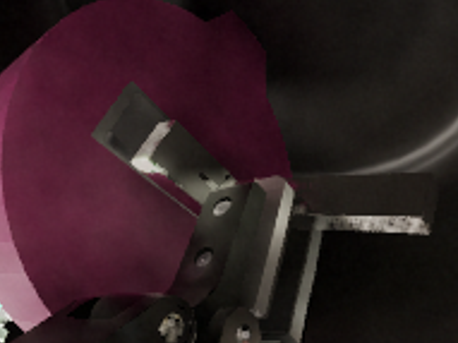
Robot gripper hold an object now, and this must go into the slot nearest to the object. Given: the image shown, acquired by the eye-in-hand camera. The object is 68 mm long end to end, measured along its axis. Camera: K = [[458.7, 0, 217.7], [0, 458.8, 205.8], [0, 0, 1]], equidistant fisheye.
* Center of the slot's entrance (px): (190, 179)
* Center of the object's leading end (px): (206, 200)
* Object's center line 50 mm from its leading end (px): (356, 193)
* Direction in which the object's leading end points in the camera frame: [-0.71, 0.02, 0.70]
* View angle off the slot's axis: 47°
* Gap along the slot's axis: 4.7 mm
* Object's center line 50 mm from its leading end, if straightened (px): (360, 172)
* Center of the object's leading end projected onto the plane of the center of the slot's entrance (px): (195, 202)
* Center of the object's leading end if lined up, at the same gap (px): (201, 176)
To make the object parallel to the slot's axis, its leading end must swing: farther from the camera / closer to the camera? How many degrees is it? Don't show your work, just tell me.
Closer, 5°
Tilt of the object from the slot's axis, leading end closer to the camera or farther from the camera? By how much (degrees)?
Farther, 5°
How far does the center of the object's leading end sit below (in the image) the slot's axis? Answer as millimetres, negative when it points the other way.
7.4
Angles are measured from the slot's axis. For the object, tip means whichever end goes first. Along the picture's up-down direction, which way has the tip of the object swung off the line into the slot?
Upward
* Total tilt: 7°
